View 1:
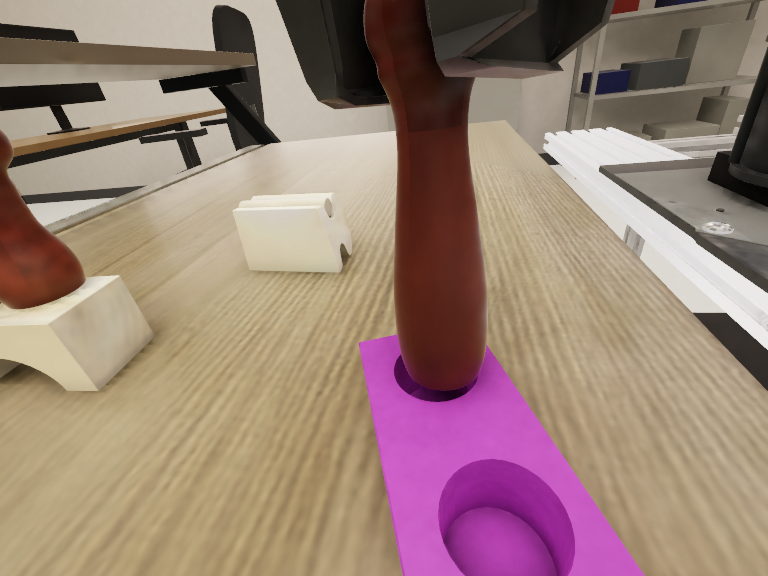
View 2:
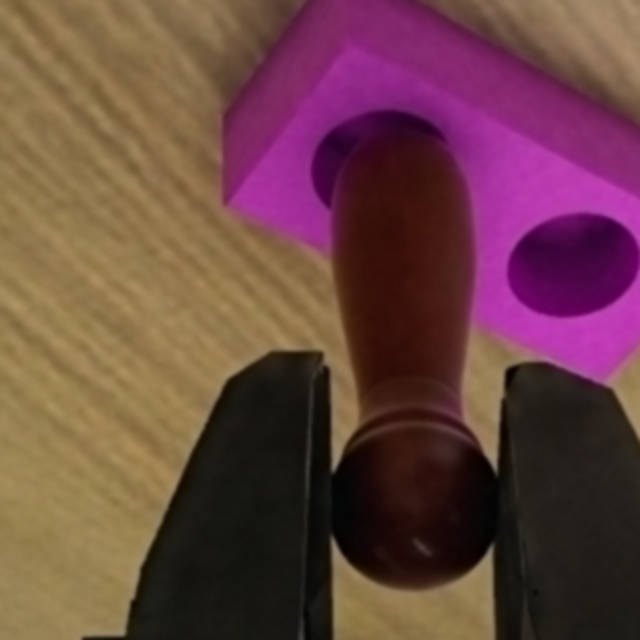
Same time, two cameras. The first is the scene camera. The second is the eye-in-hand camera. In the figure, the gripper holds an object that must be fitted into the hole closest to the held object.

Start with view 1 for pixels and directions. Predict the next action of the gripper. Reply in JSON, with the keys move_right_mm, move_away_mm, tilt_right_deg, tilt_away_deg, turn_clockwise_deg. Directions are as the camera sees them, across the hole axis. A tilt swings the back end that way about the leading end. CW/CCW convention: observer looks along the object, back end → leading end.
{"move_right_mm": -1.7, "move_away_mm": 1.5, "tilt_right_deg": 1, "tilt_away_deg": -5, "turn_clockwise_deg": 0}
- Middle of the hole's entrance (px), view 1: x=435, y=368
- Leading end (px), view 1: x=443, y=366
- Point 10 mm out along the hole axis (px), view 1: x=433, y=334
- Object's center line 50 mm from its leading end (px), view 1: x=430, y=121
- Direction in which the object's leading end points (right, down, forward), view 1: [0.11, 0.89, 0.44]
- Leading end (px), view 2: x=400, y=178
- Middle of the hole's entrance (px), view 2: x=383, y=170
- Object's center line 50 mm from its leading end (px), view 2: x=410, y=421
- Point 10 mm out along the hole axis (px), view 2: x=388, y=214
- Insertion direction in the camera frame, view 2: [-0.11, -0.62, 0.78]
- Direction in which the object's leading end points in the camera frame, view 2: [-0.05, -0.57, 0.82]
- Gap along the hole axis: 2.0 mm
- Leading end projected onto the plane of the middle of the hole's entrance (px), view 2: x=399, y=169
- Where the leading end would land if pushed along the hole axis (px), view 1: x=443, y=372

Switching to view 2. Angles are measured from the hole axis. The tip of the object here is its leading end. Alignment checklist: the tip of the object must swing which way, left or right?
left
